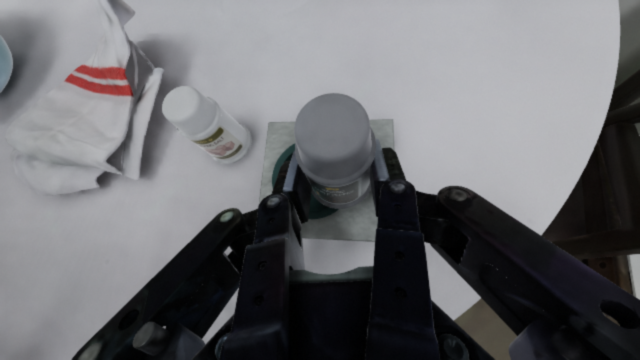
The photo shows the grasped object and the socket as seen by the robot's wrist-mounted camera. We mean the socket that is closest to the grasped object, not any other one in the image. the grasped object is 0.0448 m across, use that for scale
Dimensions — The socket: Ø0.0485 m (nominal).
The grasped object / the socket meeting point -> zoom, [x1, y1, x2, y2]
[180, 50, 430, 300]
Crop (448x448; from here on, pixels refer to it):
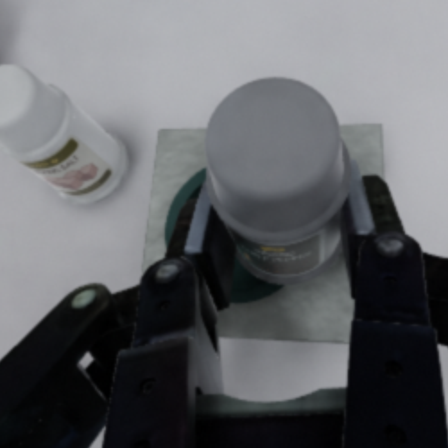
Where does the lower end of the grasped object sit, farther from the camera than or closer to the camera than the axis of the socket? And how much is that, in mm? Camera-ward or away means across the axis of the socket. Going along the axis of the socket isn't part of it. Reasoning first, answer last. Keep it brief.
Bottom at (286, 226), socket at (236, 227)
Gap along the axis ≈ 2.3 mm
Pushed straight in, it lands at (287, 228)
Its miss has a component of 18.4 px closer to the camera
Scale that way ≈ 2.46 px/mm
Offset = 18.4 / 2.46 = 7.5 mm
Answer: closer, 7.5 mm
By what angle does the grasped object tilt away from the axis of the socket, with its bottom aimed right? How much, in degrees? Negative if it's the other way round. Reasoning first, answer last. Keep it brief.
Bottom at (286, 226)
50 mm back along its center line: (277, 169)
If it were straight, that would be at (278, 172)
The difference has a component of 0.5 px left
At about 3.9 px/mm, that's 0.5 / 3.9 = 0.1 mm
Its tail end leans asin(0.1 / 50) = 0° that way
Answer: 0
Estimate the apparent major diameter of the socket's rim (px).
123 px
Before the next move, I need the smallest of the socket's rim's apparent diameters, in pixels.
116 px
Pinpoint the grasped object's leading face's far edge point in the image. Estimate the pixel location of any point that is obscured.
(266, 176)
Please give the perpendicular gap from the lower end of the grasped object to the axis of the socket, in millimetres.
19.6 mm
